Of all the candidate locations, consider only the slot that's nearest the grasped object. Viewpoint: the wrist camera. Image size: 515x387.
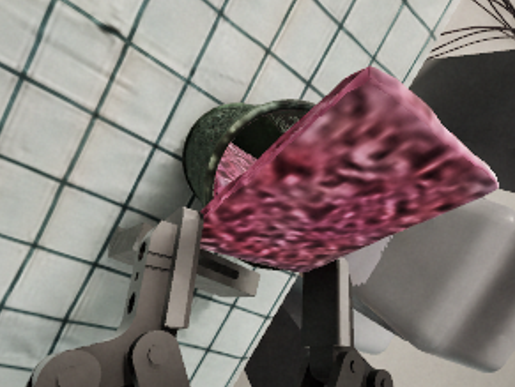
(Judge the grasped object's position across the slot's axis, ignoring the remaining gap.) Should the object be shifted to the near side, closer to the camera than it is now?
No
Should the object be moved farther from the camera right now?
Yes
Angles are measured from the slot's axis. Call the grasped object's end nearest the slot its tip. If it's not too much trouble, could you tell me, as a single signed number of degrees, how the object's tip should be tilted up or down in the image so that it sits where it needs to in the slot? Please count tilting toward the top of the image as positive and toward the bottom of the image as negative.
+13.1°
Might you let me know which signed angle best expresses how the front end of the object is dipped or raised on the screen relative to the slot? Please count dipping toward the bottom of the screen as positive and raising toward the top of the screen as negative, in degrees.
+13.1°
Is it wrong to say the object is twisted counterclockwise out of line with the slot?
No
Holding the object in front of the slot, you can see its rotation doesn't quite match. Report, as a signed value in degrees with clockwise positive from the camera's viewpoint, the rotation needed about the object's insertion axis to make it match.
+6.7 degrees
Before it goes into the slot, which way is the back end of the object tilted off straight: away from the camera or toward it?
The back end is tilted 2.2° toward the camera.
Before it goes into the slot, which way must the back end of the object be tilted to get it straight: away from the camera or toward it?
The back end must be tilted 2.2° away from the camera.
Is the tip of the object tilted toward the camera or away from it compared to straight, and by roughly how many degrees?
Away from the camera, 2.2°
